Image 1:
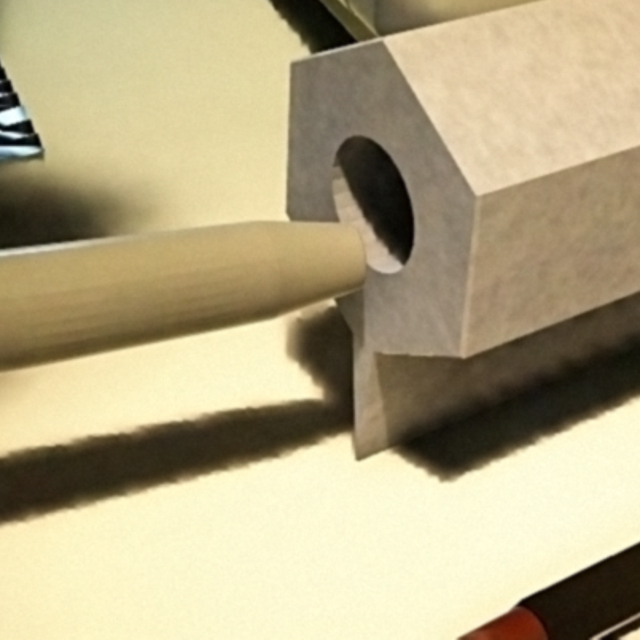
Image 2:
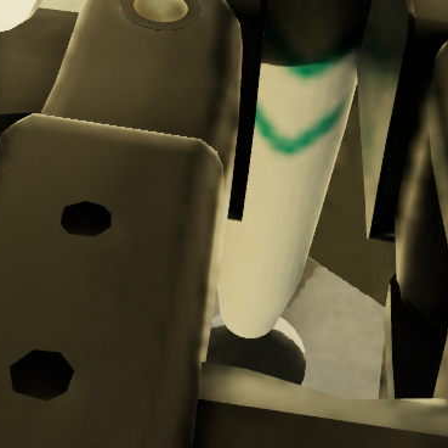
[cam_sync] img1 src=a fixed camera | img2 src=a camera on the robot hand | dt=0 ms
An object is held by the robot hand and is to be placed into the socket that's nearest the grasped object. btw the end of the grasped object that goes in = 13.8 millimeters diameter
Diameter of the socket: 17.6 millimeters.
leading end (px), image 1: [355, 256]
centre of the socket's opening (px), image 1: [372, 205]
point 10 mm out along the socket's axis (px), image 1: [303, 225]
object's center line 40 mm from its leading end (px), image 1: [30, 307]
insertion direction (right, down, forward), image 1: [0.78, -0.27, 0.56]
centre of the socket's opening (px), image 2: [244, 363]
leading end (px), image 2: [248, 312]
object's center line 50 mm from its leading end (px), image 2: [295, 78]
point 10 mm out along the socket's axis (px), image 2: [236, 321]
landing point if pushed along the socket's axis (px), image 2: [250, 321]
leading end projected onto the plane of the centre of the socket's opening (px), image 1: [370, 251]
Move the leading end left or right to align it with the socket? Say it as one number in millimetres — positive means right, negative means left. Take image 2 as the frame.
-2.0
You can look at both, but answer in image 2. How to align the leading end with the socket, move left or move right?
left
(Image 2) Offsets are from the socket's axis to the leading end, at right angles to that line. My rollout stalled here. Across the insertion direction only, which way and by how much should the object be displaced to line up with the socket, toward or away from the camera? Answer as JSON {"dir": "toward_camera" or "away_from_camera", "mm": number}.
{"dir": "toward_camera", "mm": 6.3}
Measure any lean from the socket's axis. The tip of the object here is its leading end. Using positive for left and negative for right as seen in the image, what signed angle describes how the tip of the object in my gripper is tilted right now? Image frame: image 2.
12°
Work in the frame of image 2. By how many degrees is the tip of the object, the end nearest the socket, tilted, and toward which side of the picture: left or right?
12° to the left
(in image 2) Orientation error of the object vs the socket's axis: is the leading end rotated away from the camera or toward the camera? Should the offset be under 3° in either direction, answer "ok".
away
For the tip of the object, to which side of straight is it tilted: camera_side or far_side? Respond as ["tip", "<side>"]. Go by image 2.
["tip", "far_side"]
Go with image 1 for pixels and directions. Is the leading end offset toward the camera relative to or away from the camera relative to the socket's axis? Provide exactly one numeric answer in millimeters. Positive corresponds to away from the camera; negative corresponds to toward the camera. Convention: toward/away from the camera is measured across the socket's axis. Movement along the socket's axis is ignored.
+3.7
